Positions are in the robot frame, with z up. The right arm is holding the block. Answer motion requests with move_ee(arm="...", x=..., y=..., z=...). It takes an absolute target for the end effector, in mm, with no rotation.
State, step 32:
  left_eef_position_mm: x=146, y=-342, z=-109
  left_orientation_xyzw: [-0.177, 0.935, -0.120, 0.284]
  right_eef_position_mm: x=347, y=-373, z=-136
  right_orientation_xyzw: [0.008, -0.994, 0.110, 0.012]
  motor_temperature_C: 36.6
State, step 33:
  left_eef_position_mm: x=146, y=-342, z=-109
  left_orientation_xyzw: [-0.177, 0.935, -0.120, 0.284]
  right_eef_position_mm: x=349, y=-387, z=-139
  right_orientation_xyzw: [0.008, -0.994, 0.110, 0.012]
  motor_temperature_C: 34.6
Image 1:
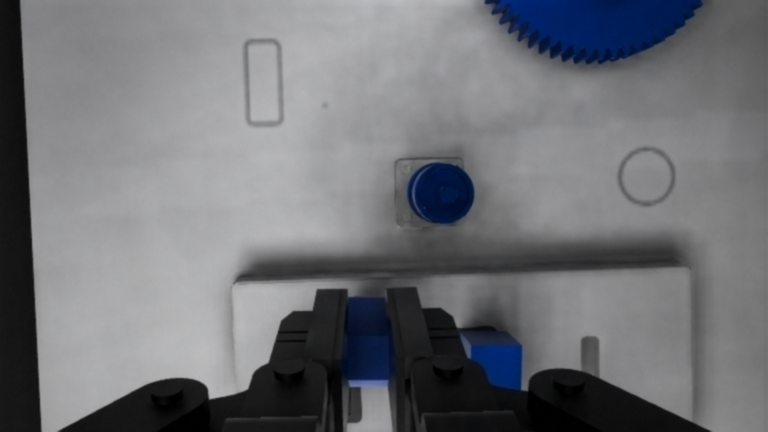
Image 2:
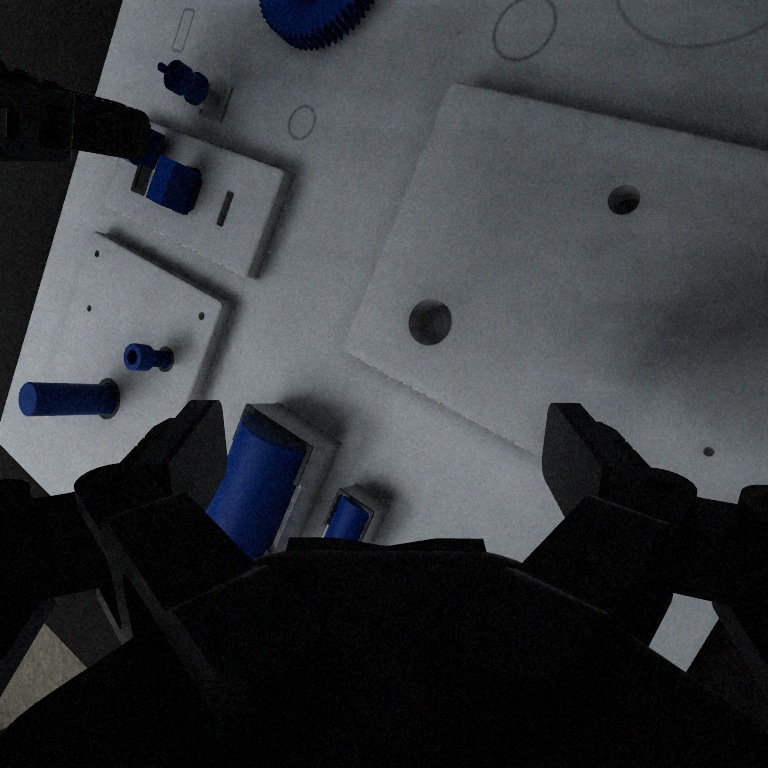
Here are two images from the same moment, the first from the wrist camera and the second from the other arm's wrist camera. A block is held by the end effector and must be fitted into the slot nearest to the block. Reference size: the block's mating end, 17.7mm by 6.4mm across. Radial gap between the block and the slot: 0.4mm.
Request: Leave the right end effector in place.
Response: move_ee(arm="right", x=349, y=-387, z=-139)

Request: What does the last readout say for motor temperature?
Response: 34.6 C
